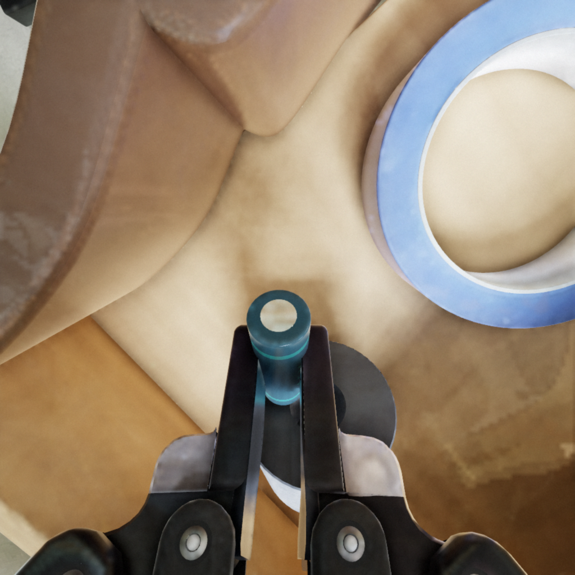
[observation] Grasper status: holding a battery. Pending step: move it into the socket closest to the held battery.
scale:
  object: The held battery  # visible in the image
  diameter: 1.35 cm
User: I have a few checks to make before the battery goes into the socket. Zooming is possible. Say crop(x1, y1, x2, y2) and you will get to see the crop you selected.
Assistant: crop(150, 270, 340, 460)
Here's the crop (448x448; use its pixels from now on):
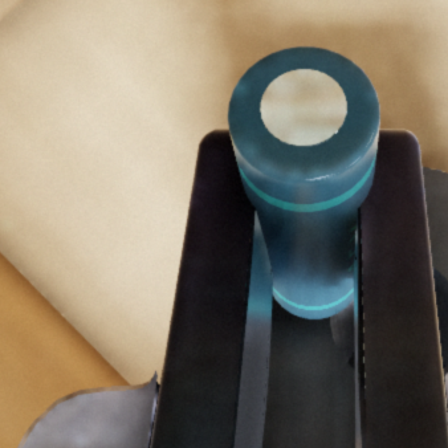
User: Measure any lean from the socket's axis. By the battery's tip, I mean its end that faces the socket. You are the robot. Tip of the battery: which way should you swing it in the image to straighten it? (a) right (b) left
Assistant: a
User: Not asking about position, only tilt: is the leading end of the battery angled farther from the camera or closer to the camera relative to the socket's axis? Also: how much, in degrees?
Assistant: 8.4 degrees farther
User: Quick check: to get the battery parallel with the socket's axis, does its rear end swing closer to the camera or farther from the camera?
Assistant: Farther
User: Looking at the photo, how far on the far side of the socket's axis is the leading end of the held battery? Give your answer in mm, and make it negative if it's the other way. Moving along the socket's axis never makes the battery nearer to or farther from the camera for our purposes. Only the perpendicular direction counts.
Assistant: 6.9
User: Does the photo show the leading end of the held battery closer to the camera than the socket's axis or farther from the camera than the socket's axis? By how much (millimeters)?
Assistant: 6.9 mm farther
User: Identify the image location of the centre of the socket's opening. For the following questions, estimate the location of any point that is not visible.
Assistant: (396, 317)
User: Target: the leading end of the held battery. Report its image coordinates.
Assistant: (315, 272)
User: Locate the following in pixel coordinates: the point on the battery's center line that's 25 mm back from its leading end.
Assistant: (310, 210)
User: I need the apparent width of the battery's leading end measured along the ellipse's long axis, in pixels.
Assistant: 94
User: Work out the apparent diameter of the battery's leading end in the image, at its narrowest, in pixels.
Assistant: 93
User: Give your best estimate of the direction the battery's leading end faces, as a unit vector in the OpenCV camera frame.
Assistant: [0.01, 0.54, 0.84]
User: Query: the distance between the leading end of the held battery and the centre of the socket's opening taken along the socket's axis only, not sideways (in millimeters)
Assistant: 1.5
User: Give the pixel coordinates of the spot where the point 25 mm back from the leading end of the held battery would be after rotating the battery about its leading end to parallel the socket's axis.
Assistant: (298, 182)
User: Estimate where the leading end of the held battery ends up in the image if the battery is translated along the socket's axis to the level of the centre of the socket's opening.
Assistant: (315, 277)
